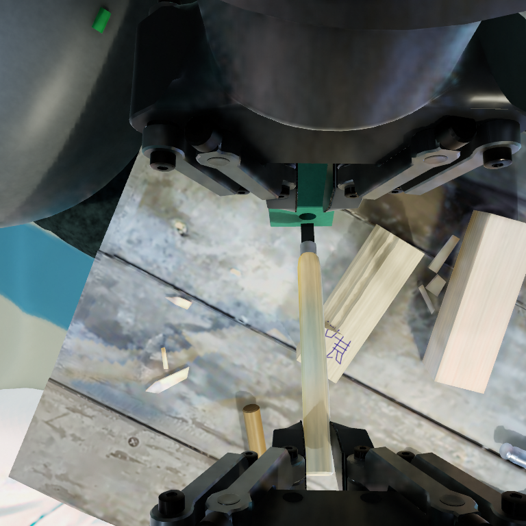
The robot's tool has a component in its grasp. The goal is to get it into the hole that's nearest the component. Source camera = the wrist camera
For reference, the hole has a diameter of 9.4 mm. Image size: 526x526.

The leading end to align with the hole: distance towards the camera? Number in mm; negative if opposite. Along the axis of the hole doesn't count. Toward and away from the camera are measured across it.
4.7
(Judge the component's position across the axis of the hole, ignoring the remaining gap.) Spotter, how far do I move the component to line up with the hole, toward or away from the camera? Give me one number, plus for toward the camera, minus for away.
+4.7 mm
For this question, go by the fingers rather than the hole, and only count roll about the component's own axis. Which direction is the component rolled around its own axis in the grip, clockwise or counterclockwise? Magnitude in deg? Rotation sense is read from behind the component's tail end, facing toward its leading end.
Unclear from this view: somewhere between 4° clockwise and 26° counterclockwise. A closer look or another angle would help.
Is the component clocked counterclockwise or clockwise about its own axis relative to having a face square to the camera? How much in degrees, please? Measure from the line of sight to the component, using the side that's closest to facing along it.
Hard to tell from this view: probably between 16° clockwise and 14° counterclockwise. I'd look again from closer, or from another side.
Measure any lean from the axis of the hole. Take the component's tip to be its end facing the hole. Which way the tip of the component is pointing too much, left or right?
It points too much to the left.
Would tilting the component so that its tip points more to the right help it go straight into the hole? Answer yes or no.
yes
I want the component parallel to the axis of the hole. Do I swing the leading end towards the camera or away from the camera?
Towards
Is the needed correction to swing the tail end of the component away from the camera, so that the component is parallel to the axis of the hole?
Yes
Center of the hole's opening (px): (307, 216)
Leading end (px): (307, 223)
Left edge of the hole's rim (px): (298, 216)
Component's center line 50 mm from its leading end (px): (311, 308)
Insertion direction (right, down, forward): [0.01, -0.95, 0.32]
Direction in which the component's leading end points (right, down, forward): [0.00, -0.88, 0.47]
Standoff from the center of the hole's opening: 1.7 mm
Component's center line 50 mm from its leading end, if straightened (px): (308, 312)
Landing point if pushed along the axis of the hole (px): (307, 220)
